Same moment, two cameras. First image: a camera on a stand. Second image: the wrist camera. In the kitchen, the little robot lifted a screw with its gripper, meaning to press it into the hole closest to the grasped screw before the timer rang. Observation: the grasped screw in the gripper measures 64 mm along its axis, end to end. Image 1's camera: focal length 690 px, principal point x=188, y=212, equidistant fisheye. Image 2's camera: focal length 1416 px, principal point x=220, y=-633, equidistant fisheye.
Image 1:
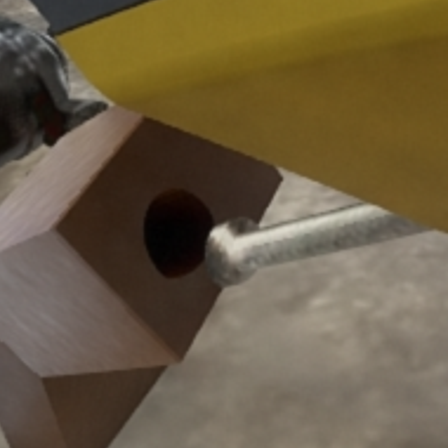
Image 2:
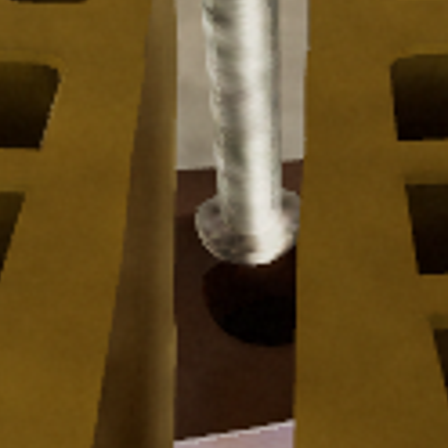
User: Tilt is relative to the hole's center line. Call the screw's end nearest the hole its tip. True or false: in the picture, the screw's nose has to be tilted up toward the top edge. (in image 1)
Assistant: False

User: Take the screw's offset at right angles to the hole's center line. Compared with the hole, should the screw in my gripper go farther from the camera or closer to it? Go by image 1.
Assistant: It should go closer to the camera.

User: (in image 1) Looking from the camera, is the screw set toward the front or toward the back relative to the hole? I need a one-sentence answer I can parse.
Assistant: It is set toward the back.

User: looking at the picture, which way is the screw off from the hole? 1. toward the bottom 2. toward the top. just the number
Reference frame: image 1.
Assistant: 1
